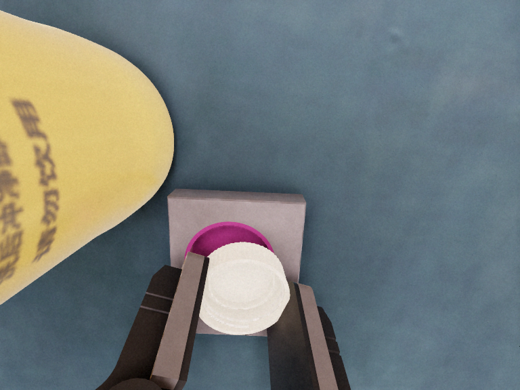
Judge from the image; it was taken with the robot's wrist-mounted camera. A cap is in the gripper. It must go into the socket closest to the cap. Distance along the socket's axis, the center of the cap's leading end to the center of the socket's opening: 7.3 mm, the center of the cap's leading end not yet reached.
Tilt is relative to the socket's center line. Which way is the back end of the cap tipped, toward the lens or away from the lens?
Away from the lens

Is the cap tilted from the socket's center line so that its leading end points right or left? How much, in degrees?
6 degrees left

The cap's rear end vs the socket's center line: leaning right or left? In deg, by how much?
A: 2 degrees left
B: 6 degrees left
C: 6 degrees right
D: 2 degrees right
C

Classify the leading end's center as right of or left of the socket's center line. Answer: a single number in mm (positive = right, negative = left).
4.8

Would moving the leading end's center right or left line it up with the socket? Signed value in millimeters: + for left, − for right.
4.8
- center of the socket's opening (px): [230, 264]
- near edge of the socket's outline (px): [235, 225]
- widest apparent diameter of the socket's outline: 84 px
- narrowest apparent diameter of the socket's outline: 74 px
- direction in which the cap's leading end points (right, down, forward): [-0.08, -0.39, 0.92]
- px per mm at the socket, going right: 2.7
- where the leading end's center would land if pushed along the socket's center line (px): [242, 265]
